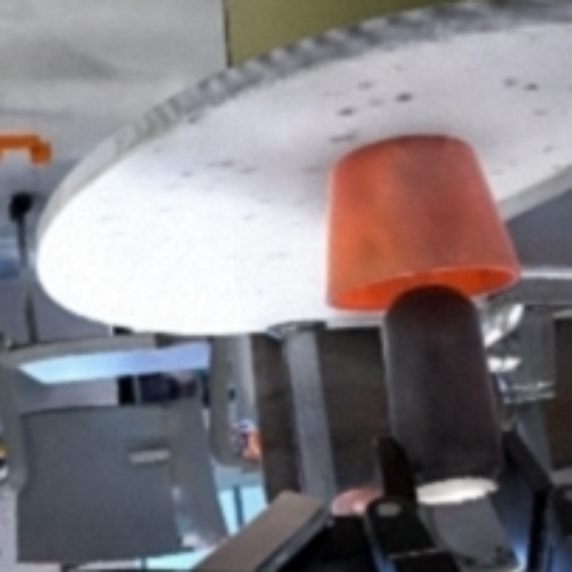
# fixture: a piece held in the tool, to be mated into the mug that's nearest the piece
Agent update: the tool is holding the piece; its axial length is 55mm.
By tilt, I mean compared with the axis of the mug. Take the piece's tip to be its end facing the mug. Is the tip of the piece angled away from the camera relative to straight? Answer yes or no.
yes
